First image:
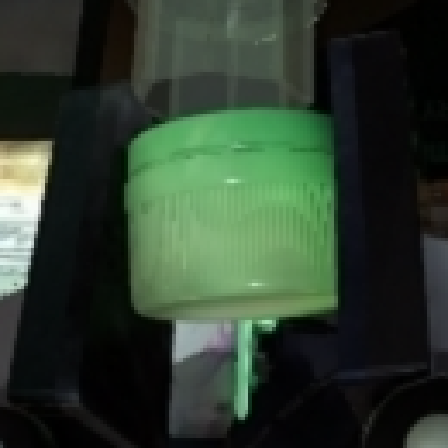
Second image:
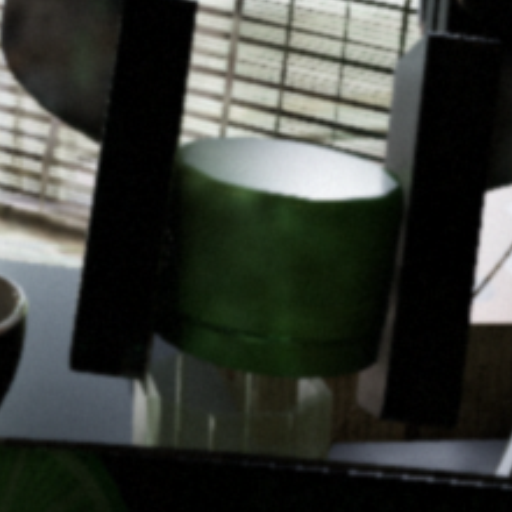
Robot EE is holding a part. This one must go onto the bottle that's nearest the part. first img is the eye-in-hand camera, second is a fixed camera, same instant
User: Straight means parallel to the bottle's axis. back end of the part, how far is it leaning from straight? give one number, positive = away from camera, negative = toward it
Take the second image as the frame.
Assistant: -2°

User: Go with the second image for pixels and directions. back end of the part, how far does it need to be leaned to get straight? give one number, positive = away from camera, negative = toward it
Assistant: +2°

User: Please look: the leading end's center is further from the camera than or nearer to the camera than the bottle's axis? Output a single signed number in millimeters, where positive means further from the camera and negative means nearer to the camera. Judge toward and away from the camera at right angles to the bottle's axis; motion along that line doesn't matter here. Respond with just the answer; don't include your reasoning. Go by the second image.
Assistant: 1
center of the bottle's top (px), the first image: (220, 103)
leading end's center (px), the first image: (242, 146)
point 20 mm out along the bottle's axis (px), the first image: (212, 279)
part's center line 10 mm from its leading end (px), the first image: (248, 236)
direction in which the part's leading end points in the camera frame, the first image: [-0.05, -0.93, 0.37]
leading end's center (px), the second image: (263, 329)
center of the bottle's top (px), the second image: (232, 382)
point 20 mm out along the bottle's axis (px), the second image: (240, 195)
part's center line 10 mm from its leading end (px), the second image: (277, 238)
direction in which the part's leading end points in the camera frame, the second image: [-0.12, 0.97, 0.22]
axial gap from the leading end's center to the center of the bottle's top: 6 mm
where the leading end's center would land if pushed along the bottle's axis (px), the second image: (261, 380)
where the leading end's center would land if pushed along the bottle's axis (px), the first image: (244, 98)
